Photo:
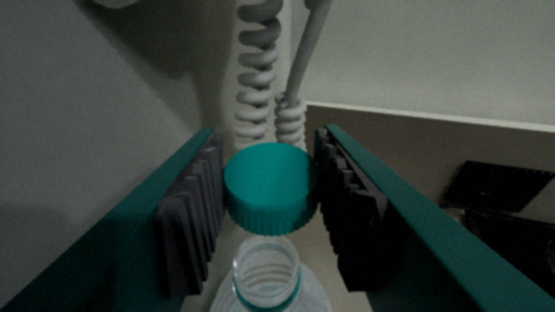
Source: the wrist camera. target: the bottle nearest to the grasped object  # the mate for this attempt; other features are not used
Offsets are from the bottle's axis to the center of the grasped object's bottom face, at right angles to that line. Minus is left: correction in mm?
-4 mm
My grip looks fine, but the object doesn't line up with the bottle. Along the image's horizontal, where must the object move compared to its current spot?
To the left of it.
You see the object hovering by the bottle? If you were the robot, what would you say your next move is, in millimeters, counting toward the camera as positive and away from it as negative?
+5 mm
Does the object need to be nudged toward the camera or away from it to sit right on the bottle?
Toward it
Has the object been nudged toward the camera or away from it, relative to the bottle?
Away from it
